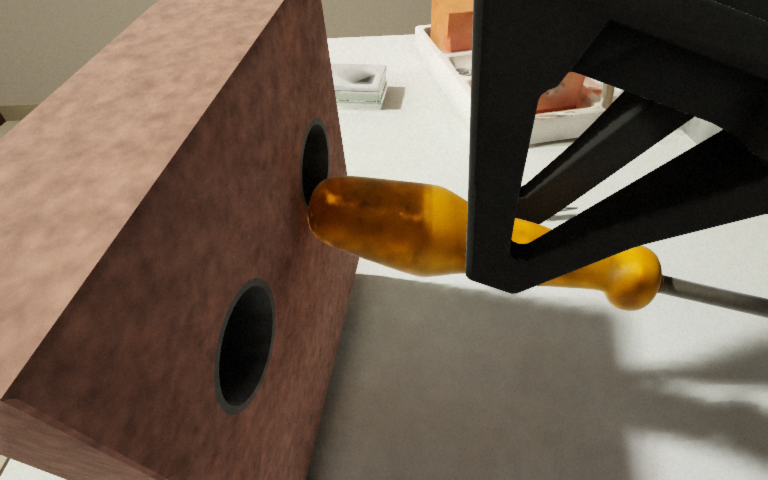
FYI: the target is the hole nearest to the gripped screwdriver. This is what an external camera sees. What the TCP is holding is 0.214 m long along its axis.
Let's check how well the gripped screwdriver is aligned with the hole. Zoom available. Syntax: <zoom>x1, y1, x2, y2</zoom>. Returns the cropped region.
<zoom>190, 20, 480, 310</zoom>
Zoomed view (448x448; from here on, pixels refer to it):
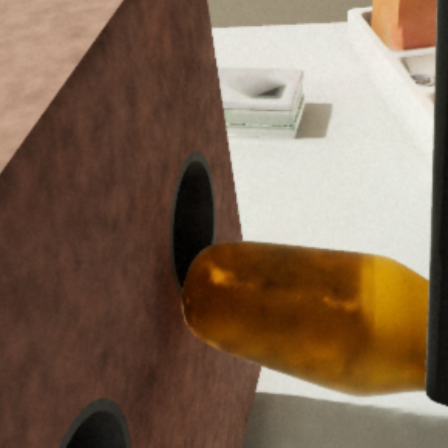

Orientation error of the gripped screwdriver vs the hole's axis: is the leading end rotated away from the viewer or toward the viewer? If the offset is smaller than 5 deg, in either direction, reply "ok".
ok

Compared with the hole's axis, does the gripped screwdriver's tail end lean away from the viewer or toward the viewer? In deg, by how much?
away, 3 deg

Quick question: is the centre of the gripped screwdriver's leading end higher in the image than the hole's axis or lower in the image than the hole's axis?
lower

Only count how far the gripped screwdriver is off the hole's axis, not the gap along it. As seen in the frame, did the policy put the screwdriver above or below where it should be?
Below

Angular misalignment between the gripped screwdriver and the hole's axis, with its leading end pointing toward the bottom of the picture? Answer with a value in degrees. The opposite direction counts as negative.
-8

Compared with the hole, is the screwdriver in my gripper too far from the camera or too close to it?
It's too close to the camera.

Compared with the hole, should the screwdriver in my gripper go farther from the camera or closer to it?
It should go farther from the camera.
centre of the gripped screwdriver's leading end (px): [187, 285]
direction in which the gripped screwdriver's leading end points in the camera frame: [-0.97, -0.22, 0.06]
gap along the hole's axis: 2 mm
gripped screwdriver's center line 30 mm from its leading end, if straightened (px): [353, 298]
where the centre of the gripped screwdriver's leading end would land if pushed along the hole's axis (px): [178, 284]
